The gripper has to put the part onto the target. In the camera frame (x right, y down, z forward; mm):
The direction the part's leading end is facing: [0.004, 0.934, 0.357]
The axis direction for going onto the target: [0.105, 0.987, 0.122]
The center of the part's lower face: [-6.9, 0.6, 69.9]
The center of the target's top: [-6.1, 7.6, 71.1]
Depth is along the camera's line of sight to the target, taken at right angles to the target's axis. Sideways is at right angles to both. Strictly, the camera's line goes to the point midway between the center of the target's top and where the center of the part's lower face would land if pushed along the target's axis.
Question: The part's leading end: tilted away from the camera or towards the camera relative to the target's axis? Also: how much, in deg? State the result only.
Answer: away, 14°

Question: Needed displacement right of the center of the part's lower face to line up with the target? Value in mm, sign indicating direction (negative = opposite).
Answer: 0.0

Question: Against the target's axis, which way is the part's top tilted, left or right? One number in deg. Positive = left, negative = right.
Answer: -4
